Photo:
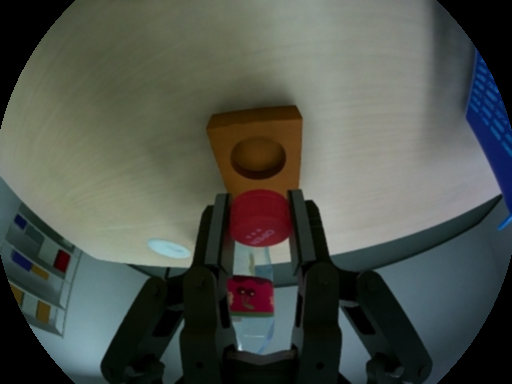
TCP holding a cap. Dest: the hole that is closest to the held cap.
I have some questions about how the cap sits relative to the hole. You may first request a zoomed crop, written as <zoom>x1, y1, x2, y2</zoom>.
<zoom>180, 70, 350, 240</zoom>
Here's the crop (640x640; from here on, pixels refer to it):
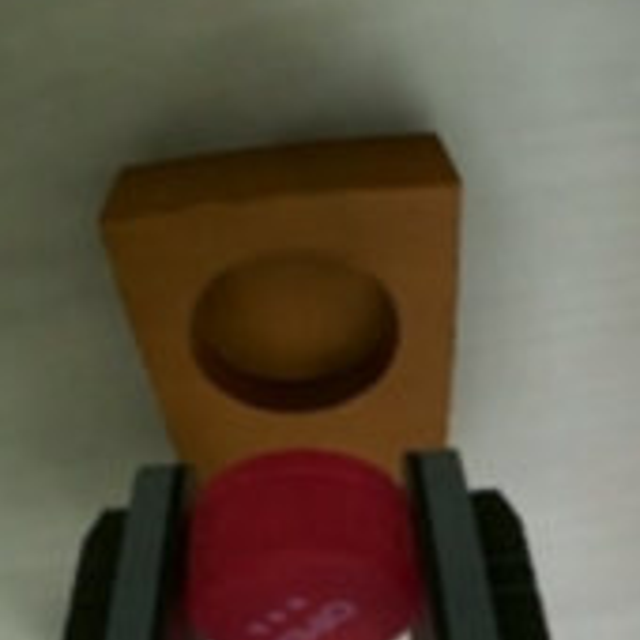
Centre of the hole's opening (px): (294, 338)
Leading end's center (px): (301, 522)
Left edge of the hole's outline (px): (188, 342)
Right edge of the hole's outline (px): (400, 337)
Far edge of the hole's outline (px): (296, 413)
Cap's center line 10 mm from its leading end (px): (302, 587)
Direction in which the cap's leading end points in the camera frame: [0.00, -0.74, 0.67]
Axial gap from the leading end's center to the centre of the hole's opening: 34.8 mm
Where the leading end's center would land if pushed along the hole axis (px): (296, 351)

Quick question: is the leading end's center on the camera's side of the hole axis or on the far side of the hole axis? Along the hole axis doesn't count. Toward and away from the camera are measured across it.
Far side

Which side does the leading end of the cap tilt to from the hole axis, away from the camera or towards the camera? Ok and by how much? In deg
1° away

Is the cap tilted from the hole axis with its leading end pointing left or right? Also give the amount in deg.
0°
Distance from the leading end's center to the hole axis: 2.8 mm
